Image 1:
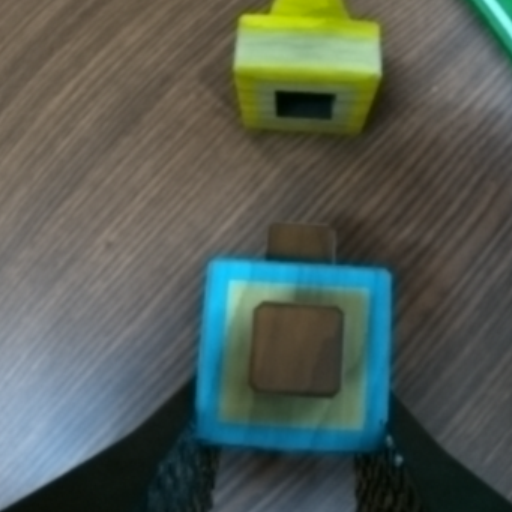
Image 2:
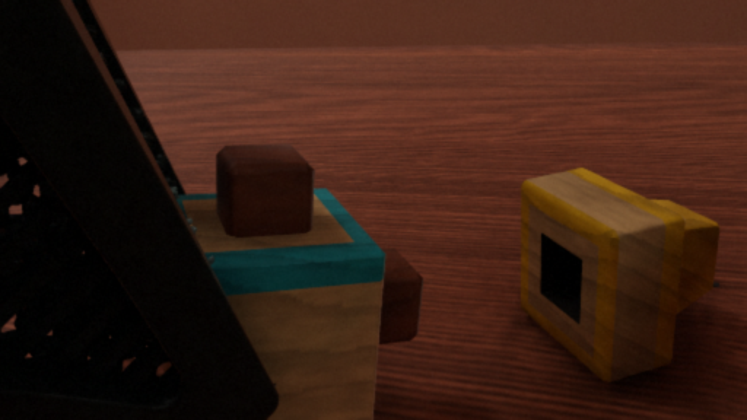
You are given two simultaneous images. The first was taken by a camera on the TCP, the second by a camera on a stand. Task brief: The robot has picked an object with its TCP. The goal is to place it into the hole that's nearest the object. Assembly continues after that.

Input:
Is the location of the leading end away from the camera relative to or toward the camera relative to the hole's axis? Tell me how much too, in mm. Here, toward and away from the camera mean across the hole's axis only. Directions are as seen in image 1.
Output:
toward, 5.0 mm

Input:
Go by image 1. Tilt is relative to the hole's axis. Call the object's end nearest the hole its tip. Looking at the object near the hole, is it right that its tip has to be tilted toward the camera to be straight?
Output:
Yes

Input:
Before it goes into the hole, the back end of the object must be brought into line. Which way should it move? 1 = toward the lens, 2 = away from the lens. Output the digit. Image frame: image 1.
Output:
2

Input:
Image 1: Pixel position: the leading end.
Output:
(300, 231)

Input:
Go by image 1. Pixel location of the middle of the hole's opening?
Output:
(304, 106)

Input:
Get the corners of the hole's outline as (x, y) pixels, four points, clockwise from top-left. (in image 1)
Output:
(274, 90), (337, 94), (331, 120), (275, 117)

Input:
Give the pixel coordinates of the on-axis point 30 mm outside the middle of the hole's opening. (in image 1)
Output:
(298, 227)

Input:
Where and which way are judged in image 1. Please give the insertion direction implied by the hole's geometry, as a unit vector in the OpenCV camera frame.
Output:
[0.06, -0.99, 0.13]

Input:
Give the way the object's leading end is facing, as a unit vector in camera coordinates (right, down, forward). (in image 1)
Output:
[0.06, -0.96, 0.28]

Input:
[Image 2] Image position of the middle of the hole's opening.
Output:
(559, 277)

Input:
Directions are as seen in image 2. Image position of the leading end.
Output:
(409, 292)

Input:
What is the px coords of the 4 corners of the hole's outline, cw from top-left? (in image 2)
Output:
(540, 231), (582, 259), (579, 325), (539, 293)

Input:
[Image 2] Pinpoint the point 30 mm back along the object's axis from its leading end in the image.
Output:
(244, 309)

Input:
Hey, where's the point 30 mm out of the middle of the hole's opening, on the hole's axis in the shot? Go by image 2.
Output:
(419, 313)

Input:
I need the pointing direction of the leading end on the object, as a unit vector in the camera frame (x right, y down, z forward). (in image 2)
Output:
[0.94, -0.05, 0.33]

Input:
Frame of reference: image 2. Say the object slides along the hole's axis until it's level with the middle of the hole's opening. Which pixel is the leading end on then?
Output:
(561, 255)

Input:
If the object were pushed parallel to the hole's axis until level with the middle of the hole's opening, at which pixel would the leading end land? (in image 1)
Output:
(307, 96)

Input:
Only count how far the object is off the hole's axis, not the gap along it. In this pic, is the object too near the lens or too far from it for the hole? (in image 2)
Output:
Too near

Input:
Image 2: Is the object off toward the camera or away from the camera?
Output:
toward the camera
